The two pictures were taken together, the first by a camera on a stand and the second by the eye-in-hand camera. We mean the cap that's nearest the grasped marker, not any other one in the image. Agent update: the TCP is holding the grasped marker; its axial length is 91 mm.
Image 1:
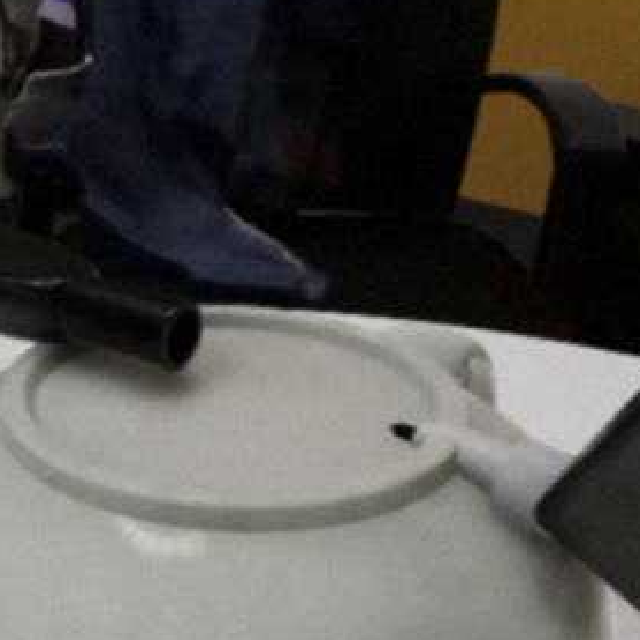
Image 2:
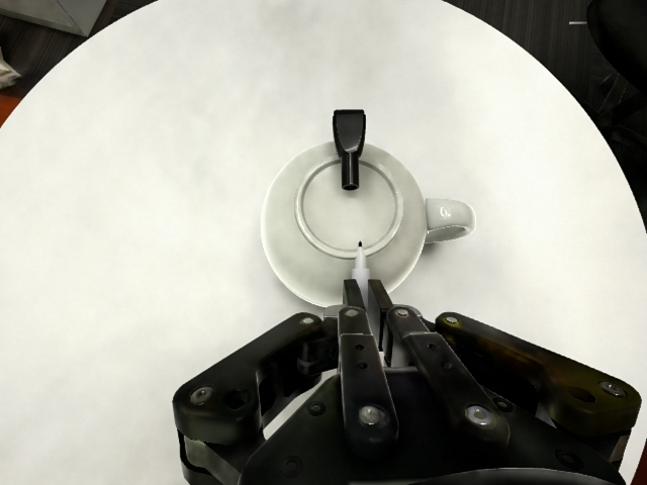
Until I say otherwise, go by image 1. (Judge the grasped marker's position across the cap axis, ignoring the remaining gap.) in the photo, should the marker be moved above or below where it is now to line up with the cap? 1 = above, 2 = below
1
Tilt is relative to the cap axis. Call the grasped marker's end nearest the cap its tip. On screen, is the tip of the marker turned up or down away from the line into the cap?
up
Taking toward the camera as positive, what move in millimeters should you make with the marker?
8.0 mm
